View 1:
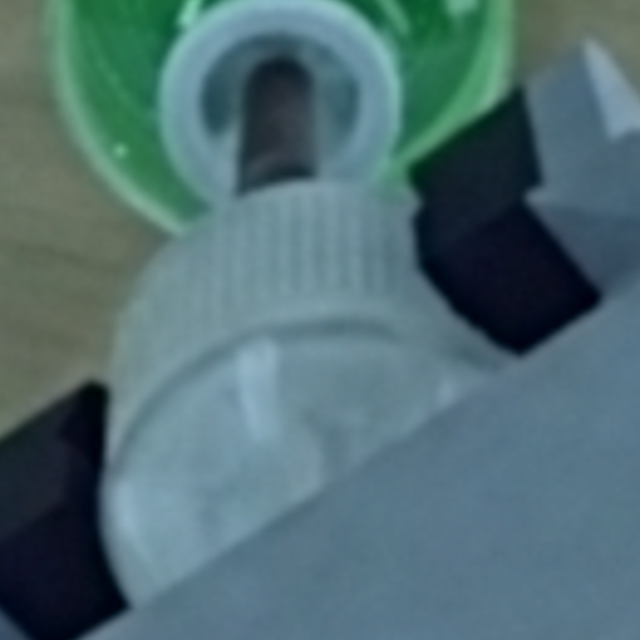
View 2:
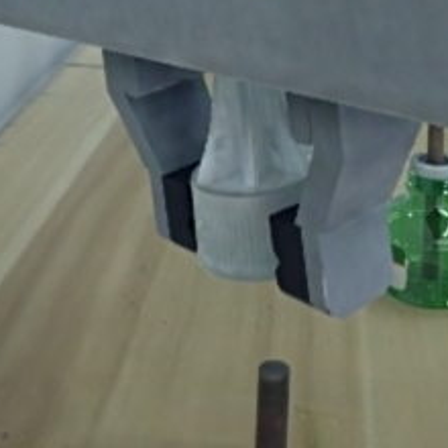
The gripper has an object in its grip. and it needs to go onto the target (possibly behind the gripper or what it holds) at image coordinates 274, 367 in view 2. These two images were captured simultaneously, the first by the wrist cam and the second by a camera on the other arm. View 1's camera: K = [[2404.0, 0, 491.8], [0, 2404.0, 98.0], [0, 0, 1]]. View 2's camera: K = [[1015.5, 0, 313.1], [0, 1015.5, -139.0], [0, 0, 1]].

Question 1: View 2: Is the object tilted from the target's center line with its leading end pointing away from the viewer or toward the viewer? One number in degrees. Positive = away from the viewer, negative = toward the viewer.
1.0

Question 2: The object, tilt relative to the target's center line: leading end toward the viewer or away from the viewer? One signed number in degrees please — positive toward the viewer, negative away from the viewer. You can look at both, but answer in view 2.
-1.0

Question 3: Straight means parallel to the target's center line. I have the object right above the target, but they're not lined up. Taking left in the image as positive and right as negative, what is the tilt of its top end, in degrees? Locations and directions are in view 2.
9.1°

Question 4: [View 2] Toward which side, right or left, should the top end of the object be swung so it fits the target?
right

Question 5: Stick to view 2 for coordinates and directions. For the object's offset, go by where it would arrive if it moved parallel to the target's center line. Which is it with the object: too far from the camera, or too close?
Too close to the camera, 3.9 mm.

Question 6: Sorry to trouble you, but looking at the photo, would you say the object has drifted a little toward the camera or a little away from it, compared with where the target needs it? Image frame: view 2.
toward

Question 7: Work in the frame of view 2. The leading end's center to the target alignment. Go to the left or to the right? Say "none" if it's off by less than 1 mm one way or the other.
right
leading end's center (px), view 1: [328, 367]
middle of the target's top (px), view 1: [277, 199]
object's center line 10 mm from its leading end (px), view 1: [330, 449]
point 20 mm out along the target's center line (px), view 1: [274, 288]
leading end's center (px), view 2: [267, 248]
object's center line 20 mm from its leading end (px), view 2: [256, 154]
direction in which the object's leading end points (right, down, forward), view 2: [0.11, 0.99, 0.07]
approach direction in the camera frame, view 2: [-0.05, 1.00, 0.05]
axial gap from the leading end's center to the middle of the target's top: 27.5 mm
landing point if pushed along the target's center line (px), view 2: [261, 377]
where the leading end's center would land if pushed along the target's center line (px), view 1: [324, 234]

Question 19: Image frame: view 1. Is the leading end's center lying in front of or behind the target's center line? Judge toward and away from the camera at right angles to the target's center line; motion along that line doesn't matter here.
behind

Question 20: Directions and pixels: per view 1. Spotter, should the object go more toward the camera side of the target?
Yes
